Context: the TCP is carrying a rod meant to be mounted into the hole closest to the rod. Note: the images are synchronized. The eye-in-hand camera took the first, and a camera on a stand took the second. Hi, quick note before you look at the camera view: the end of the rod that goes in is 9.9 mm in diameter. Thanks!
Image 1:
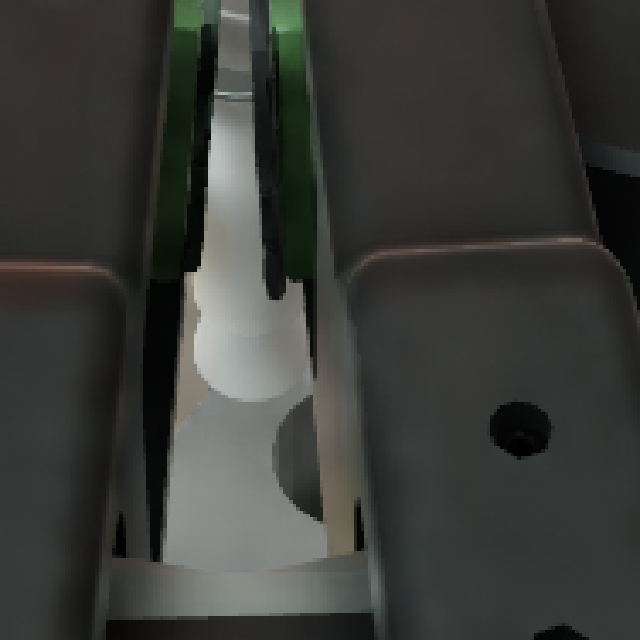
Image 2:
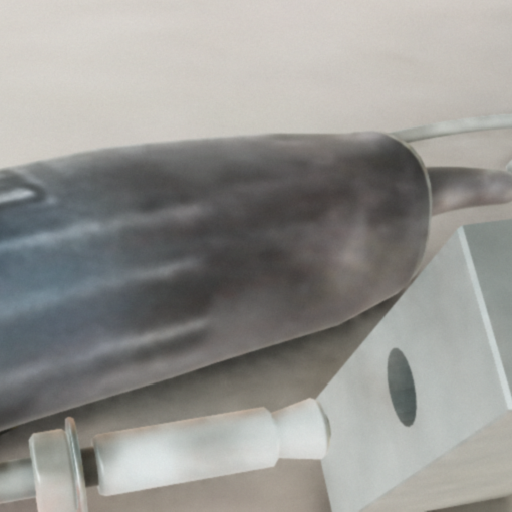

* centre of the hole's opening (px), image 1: [349, 454]
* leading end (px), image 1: [253, 362]
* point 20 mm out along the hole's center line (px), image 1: [352, 310]
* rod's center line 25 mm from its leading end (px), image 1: [249, 160]
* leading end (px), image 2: [327, 426]
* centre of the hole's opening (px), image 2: [401, 387]
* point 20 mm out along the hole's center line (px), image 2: [290, 405]
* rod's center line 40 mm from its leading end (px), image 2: [82, 468]
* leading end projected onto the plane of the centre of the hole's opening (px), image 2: [420, 410]
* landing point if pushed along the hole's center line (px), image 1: [255, 478]
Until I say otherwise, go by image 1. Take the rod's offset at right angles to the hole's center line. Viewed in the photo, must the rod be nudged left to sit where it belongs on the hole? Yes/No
No
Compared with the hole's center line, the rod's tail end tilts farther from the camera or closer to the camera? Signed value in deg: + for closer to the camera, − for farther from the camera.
-0.3
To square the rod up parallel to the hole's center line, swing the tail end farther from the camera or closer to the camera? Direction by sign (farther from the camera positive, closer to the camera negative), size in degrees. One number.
-0.3
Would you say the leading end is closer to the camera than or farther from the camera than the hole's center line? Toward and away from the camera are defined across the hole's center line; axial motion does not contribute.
closer
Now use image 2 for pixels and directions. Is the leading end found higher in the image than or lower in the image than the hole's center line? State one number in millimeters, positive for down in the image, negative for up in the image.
4
